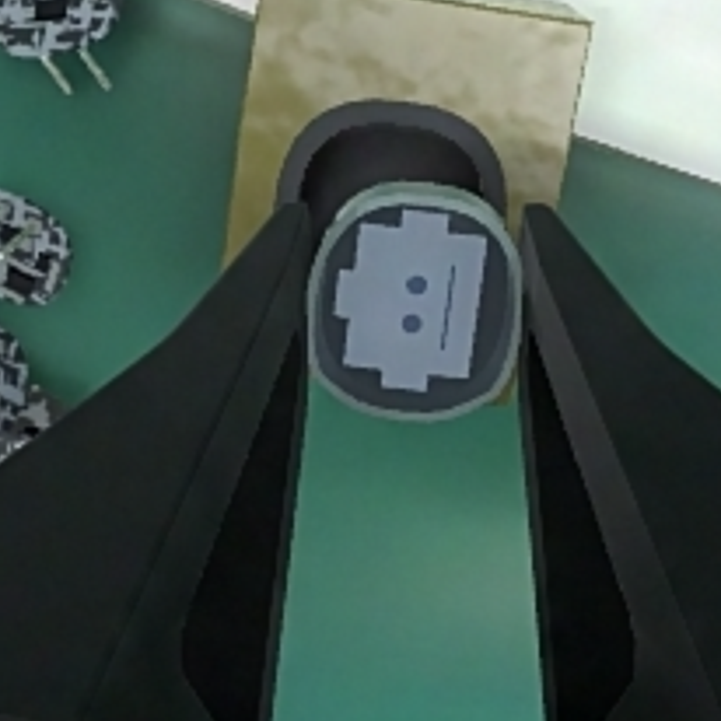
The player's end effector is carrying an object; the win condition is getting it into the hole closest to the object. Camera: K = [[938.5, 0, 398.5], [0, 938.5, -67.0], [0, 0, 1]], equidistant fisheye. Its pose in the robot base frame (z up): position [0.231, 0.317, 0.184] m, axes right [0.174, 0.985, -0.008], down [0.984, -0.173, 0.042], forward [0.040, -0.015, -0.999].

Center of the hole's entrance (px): (388, 226)
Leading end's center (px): (414, 290)
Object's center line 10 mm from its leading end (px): (414, 313)
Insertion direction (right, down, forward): [0.01, -0.04, 1.00]
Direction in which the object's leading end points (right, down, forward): [0.02, 0.10, 0.99]
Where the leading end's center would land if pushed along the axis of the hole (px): (413, 226)
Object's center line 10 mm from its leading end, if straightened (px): (415, 324)
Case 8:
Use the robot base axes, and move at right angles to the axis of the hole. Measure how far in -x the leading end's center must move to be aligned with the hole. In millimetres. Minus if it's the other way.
0.7
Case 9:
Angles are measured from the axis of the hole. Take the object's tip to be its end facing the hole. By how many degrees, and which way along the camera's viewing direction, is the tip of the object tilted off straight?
8° away from the camera
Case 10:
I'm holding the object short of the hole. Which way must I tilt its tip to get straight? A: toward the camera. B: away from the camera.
A
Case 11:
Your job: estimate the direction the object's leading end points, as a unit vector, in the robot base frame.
[0.14, -0.01, -0.99]
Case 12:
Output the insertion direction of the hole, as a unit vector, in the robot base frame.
[0.00, 0.00, -1.00]
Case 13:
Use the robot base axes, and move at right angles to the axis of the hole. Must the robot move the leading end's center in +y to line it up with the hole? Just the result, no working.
No
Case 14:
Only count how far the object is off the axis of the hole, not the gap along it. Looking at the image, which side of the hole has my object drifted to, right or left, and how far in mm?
Right, 3.8 mm
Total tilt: 8°
